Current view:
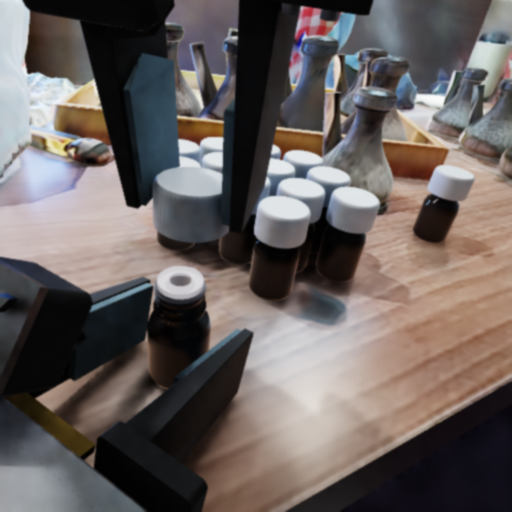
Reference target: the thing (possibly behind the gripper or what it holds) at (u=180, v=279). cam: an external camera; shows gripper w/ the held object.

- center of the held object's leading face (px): (192, 222)
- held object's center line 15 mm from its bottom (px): (194, 183)
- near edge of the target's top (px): (179, 294)
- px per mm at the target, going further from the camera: 1.7
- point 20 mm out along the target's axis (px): (181, 232)
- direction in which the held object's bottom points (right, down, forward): [-0.13, 0.83, 0.54]
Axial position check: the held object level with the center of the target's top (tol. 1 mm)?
no
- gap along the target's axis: 19.7 mm
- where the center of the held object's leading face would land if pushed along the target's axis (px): (190, 267)
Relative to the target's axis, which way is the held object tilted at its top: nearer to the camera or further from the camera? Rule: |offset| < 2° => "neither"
neither
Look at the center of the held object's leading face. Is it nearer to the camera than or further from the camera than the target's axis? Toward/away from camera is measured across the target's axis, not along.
further
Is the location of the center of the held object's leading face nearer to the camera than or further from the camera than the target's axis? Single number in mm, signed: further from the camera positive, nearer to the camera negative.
+7.5
